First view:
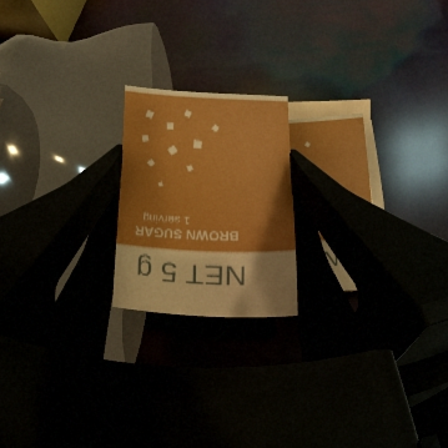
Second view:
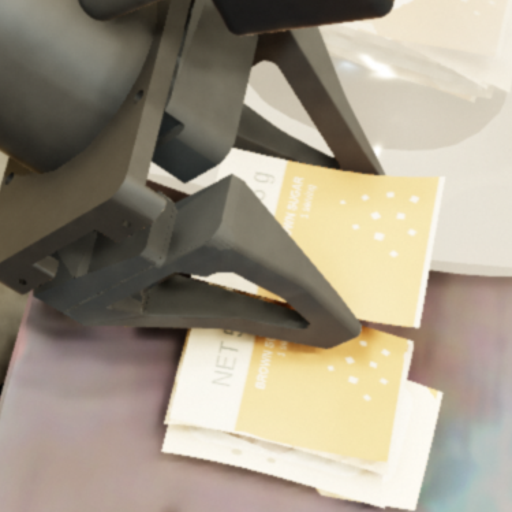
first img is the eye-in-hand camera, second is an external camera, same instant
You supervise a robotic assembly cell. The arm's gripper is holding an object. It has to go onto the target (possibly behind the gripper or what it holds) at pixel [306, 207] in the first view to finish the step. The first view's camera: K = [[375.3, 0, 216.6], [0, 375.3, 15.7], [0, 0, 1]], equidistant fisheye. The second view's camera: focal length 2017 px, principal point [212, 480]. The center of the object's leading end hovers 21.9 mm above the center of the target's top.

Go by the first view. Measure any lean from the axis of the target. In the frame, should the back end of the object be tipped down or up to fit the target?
up
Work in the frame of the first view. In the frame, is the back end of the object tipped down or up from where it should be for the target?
down
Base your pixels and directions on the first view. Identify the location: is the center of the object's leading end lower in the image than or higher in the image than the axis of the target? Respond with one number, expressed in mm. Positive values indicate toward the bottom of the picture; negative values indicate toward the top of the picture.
0
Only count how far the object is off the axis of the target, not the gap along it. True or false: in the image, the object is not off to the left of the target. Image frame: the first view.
False
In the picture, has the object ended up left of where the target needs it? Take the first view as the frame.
Yes
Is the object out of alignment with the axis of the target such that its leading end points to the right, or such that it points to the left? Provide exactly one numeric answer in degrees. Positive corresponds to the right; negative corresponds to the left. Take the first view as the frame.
-5
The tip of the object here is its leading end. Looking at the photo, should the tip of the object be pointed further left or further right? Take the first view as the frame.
It should be pointed further right.
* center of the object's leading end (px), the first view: [217, 203]
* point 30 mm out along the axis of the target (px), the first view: [324, 191]
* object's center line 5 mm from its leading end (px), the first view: [217, 202]
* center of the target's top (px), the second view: [289, 371]
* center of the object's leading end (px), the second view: [316, 248]
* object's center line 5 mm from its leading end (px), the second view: [318, 237]
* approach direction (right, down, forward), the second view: [-0.16, 0.53, 0.83]
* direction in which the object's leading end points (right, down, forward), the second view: [-0.08, 0.48, 0.87]
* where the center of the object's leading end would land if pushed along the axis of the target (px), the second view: [301, 294]
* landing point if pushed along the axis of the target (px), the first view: [221, 213]
